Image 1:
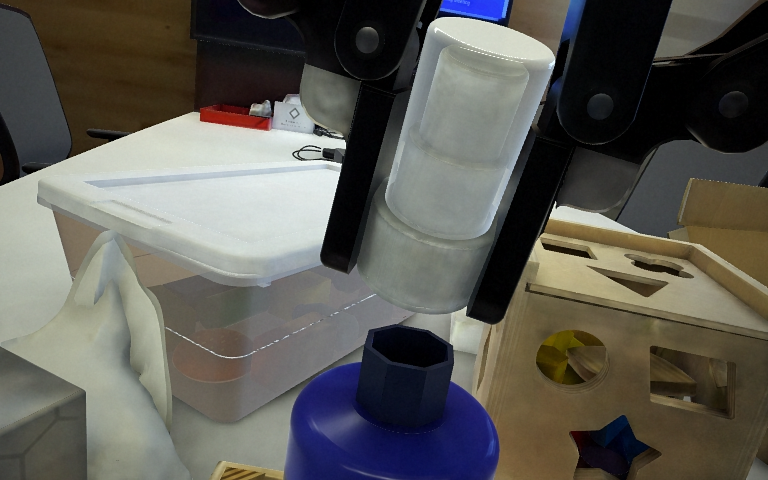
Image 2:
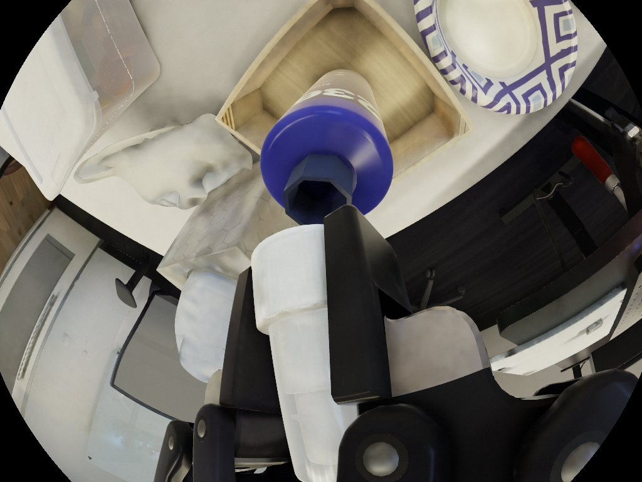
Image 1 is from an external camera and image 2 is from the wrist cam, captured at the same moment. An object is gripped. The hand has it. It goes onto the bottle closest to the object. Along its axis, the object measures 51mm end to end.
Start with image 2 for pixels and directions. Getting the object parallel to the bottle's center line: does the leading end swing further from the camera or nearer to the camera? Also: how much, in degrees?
7 deg further

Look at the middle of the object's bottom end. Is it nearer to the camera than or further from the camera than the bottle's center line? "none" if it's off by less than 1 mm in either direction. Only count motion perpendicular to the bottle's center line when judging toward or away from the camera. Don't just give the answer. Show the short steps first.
Image 2: leading end at (305, 257), bottle at (316, 205)
Image 1: leading end at (417, 269), bottle at (409, 345)
Let g be the gap along the axis, d the offset away from image 2's camera, and s the offset to the right in image 2
s ≈ 0.1 mm
In image 2 it looks 13.4 mm out along the axis: 0.63 g + 0.77 d = 13.4
In image 1 it looks 16.6 mm out along the axis: 0.89 g - 0.27 d - 0.36 s = 16.6
Solving: g = 19.2 mm, d = 1.7 mm
So: Further

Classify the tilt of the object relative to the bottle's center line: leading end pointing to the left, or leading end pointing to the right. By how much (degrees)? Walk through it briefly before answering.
Leading end at (305, 257)
30 mm back along its center line: (329, 378)
If it were straight, that would be at (281, 376)
The difference has a component of 49.5 px to the right
At about 4.97 px/mm, that's 49.5 / 4.97 = 10.0 mm
Its rear end leans asin(10.0 / 30) = 19° that way, so its leading end points to the left
So: 19 deg left

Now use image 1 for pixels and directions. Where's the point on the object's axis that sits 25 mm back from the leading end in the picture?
(449, 172)

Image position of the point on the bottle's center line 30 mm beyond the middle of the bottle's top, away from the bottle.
(432, 222)

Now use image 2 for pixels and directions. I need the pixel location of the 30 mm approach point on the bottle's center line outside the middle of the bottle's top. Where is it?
(298, 290)

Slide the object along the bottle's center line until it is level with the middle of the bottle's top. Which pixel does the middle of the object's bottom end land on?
(316, 210)

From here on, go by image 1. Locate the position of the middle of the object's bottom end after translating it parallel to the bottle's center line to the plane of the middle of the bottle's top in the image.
(403, 346)

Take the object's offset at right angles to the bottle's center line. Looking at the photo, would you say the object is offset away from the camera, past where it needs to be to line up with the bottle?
No

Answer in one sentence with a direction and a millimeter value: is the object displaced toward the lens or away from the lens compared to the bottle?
It is displaced 1.1 mm toward the lens.
